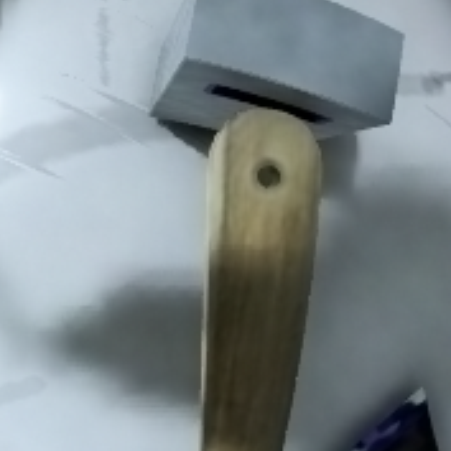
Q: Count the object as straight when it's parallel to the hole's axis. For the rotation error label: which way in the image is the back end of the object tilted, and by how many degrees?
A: Right, 7.7°
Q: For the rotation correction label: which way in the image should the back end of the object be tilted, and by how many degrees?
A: Left, 7.7°
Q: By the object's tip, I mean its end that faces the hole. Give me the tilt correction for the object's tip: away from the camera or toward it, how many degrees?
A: Away from the camera, 2.8°
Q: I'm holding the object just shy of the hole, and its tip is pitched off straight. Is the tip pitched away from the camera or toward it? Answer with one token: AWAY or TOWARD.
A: TOWARD
